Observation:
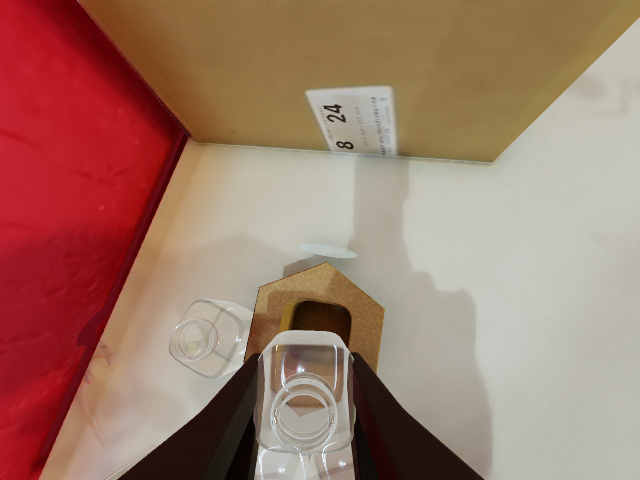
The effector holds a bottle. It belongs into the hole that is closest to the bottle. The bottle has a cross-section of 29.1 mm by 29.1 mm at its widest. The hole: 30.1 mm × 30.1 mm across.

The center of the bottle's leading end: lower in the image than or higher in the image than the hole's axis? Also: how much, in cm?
Lower, 1.19 cm
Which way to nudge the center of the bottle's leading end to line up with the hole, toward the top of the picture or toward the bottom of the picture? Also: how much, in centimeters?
Up, 1.19 cm
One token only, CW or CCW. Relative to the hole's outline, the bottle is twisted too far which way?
CCW
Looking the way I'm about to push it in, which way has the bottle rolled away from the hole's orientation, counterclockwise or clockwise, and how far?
Counterclockwise, 8.4°.
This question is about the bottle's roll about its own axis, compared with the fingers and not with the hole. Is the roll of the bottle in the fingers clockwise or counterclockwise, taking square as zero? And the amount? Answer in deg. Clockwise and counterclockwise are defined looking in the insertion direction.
Clockwise, 1.4°
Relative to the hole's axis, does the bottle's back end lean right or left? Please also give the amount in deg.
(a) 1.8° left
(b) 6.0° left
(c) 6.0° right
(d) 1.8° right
c
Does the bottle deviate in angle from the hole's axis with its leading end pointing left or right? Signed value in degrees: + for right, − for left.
-6.0
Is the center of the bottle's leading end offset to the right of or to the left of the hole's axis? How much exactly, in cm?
Left, 0.21 cm
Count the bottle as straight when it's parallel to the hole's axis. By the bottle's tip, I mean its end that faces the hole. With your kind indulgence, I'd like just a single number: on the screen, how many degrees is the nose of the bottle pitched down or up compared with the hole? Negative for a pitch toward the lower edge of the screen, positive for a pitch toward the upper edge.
+3.9°
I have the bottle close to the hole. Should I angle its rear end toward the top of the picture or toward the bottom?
Top
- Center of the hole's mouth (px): [313, 335]
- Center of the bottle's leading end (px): [307, 366]
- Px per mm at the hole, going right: 2.4
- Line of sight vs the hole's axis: 6.4°
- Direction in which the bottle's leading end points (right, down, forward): [-0.02, 0.16, 0.99]
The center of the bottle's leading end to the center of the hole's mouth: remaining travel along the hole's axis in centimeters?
Hard to tell from nearly end-on: roughly 0.00 to 1.40 cm. A look from the side would settle it.
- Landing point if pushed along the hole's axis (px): [308, 365]
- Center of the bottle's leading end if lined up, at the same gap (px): [312, 336]
